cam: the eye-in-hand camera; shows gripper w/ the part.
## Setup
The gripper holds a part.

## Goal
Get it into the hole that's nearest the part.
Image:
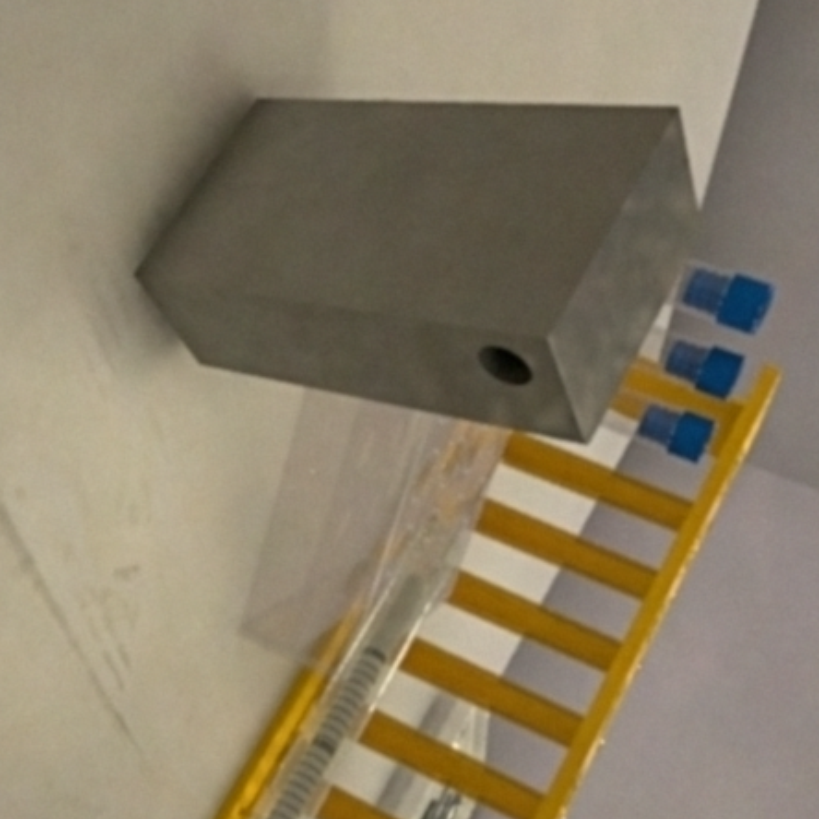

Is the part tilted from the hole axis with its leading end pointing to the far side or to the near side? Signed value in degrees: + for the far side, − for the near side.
7
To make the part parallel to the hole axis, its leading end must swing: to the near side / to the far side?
near side
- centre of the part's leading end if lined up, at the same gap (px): (409, 532)
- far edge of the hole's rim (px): (497, 379)
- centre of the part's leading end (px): (446, 530)
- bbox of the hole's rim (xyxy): [477, 345, 532, 385]
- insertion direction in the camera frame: [0.49, -0.83, 0.27]
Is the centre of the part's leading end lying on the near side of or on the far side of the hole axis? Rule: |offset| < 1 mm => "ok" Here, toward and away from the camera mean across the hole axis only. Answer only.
near side
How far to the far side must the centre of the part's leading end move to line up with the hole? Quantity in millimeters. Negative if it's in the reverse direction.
7
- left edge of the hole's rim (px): (478, 351)
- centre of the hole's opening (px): (505, 366)
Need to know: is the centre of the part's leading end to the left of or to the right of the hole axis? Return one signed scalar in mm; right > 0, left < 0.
4
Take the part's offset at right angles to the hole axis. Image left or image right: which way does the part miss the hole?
Image right
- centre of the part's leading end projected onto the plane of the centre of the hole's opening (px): (543, 357)
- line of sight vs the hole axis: 59°
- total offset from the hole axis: 8 mm
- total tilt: 7°
